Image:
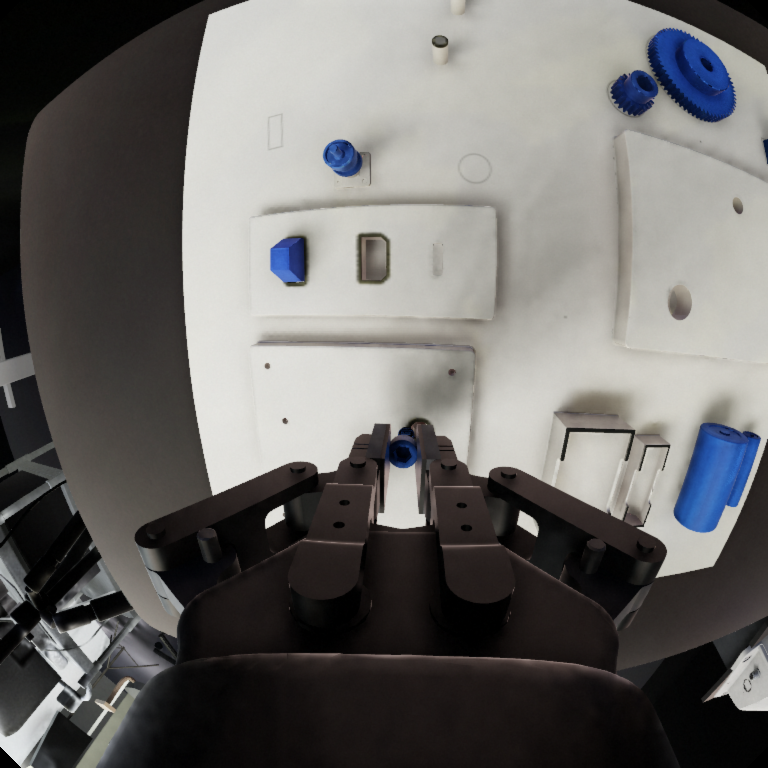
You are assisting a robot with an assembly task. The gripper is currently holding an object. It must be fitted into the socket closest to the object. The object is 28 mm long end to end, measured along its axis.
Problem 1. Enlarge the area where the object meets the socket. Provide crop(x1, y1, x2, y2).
crop(360, 390, 460, 490)
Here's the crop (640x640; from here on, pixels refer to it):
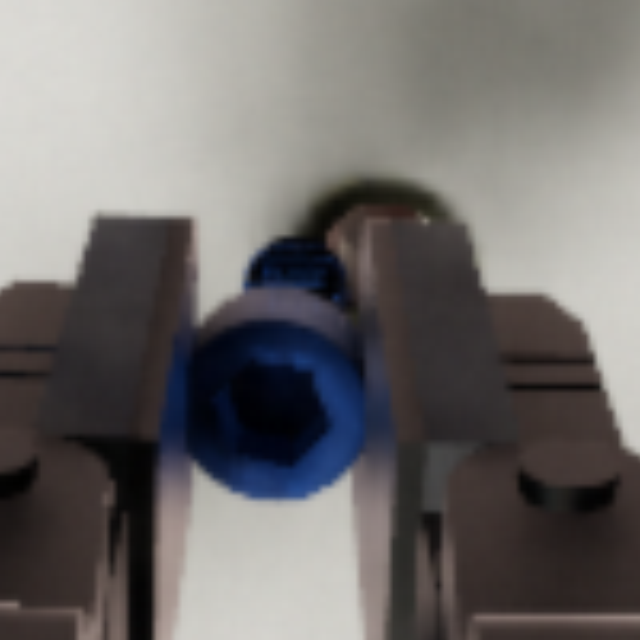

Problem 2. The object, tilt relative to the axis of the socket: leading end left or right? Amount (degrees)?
left, 1 degree

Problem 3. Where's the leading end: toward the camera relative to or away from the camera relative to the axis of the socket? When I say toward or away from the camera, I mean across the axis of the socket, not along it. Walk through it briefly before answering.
Leading end at (297, 284), socket at (383, 260)
Gap along the axis ≈ 0.7 mm
Pushed straight in, it lands at (298, 280)
Its miss has a component of 34.8 px away from the camera
Scale that way ≈ 12.14 px/mm
Offset = 34.8 / 12.14 = 2.9 mm
Answer: away

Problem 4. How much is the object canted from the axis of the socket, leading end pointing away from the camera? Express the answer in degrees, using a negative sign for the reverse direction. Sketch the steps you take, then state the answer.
If it were straight, the object would be seen about 24° from end-on
It's seen about 17° from end-on
Its tail end leans 24 - 17 = 7° toward the camera, so its leading end points away from the camera
Answer: 7

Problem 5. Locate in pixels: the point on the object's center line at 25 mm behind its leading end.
(275, 396)

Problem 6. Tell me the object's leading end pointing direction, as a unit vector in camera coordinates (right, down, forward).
[0.11, -0.16, 0.98]

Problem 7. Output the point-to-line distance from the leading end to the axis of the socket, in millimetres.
6.7 mm
